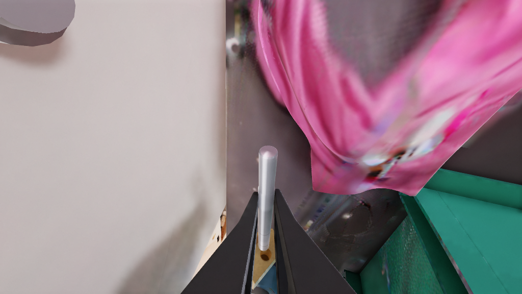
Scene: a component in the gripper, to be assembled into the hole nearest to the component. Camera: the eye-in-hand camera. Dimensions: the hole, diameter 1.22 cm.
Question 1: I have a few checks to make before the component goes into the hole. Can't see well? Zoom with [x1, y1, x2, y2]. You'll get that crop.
[220, 194, 320, 294]
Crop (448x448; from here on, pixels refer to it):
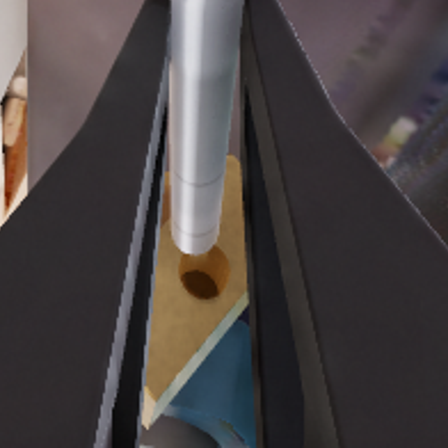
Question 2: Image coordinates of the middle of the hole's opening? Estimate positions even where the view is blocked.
(204, 270)
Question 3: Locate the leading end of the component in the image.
(194, 229)
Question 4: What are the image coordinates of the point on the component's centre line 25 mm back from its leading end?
(197, 187)
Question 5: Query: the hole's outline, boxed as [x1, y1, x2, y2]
[178, 242, 229, 299]
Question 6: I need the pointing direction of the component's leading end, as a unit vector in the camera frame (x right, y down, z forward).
[-0.01, 0.71, 0.70]
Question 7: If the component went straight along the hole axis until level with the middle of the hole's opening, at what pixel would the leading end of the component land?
(189, 251)
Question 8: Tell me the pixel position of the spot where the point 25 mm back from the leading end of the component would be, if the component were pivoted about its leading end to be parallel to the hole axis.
(205, 189)
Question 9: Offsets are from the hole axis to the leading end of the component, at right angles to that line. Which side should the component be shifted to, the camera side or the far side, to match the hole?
The camera side, 3 mm.
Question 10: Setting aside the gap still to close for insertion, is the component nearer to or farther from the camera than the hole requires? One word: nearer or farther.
farther
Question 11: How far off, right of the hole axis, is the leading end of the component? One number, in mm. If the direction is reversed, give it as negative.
-5
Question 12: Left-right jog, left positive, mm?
-5 mm
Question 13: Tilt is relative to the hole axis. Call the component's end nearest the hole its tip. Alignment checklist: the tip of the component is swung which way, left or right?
right
